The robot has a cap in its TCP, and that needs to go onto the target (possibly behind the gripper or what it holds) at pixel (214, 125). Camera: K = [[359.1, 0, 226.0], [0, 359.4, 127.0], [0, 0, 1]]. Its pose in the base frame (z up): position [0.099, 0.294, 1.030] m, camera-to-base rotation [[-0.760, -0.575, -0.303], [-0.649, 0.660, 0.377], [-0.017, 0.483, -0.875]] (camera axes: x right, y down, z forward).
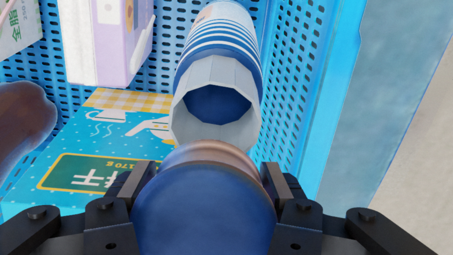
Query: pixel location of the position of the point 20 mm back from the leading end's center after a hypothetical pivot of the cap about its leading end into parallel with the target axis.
(204, 225)

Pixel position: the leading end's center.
(208, 191)

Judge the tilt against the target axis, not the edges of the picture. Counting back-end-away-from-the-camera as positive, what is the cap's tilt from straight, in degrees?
-17 degrees

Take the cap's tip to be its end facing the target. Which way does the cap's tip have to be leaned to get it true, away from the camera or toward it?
Toward

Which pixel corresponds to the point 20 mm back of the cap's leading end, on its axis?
(205, 212)

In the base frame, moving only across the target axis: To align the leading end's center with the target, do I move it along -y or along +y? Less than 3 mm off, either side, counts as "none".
-y

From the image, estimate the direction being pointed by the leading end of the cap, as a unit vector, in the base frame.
[-0.17, 0.24, -0.96]

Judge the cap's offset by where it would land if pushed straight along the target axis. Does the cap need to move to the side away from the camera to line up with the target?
No

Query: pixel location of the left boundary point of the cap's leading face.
(153, 186)

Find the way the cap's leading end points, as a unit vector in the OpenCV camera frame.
[-0.01, -0.21, 0.98]

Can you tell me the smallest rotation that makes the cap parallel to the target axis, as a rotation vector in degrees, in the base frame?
[-14, -10, 0]

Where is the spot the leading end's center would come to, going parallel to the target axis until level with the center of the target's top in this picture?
(210, 171)

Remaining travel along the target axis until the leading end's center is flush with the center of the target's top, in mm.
15 mm
